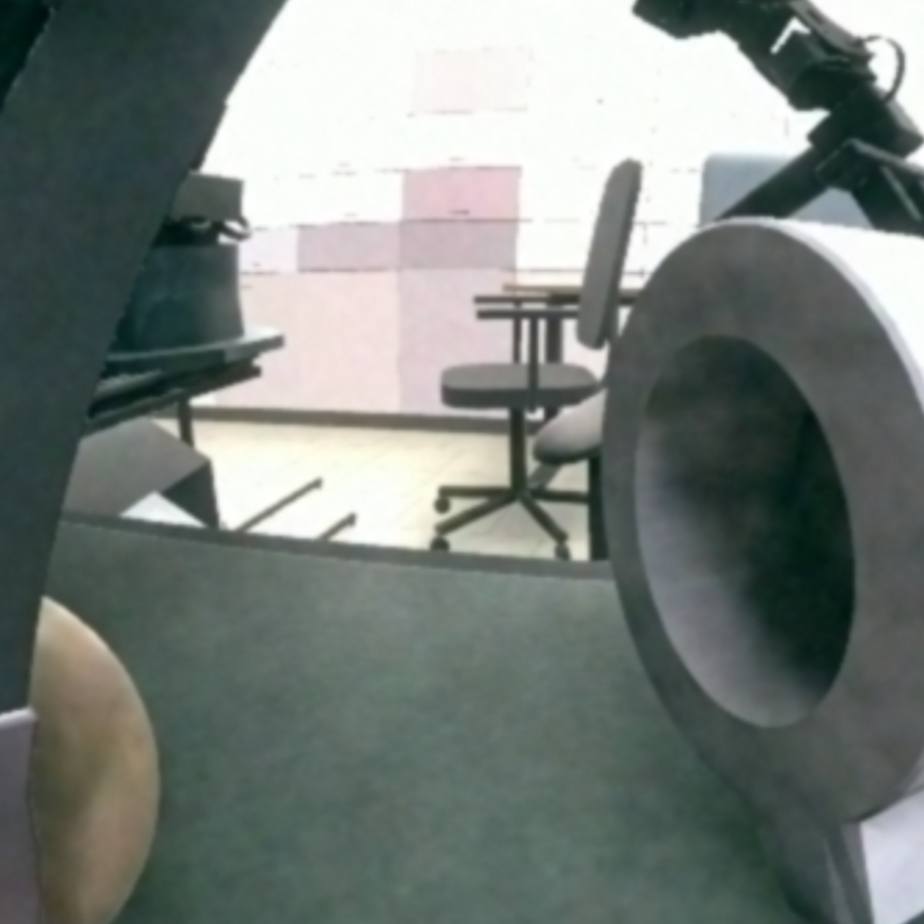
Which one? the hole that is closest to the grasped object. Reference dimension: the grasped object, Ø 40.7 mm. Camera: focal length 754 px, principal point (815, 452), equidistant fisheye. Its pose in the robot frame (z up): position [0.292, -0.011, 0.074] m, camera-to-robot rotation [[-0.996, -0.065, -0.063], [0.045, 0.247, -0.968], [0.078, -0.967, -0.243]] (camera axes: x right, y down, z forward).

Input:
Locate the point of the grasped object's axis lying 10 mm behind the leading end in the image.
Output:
(61, 744)
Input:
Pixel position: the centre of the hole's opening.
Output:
(721, 534)
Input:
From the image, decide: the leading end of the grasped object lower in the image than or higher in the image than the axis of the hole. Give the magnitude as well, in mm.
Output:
lower, 8 mm
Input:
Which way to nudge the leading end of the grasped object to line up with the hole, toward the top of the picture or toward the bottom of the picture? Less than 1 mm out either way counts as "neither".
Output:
up
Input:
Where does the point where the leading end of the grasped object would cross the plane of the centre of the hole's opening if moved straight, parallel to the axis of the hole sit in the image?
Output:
(700, 610)
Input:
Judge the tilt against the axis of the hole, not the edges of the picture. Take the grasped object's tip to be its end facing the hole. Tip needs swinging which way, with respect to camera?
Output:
Toward the camera.
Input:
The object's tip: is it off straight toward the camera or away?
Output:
Away, by 2°.
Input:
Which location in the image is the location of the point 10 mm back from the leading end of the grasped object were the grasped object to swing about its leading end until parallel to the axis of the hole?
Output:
(58, 727)
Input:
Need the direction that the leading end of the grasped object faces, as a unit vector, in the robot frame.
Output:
[-0.73, -0.67, 0.12]
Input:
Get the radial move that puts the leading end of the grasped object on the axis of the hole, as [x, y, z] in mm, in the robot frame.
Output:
[-2.3, 3.1, 10.9]
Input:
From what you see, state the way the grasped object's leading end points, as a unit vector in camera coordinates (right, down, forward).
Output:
[0.71, -0.24, 0.66]
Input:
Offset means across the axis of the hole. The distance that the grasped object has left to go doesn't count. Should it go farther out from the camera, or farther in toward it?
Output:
Farther in toward the camera, 8 mm.
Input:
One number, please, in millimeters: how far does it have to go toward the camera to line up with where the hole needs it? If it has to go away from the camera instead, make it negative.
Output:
+8 mm
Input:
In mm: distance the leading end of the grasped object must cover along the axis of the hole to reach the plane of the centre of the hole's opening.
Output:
63 mm
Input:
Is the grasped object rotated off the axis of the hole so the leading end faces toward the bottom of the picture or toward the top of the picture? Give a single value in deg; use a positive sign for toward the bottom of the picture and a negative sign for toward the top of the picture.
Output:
-9
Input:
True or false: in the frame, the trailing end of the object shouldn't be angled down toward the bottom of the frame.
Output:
True
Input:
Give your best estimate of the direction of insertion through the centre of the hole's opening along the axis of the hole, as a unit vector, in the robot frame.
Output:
[-0.80, -0.59, 0.00]
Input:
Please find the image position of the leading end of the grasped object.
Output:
(143, 716)
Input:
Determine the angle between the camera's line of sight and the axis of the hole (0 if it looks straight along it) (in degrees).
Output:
59 degrees
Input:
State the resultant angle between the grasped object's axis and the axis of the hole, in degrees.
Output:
9 degrees
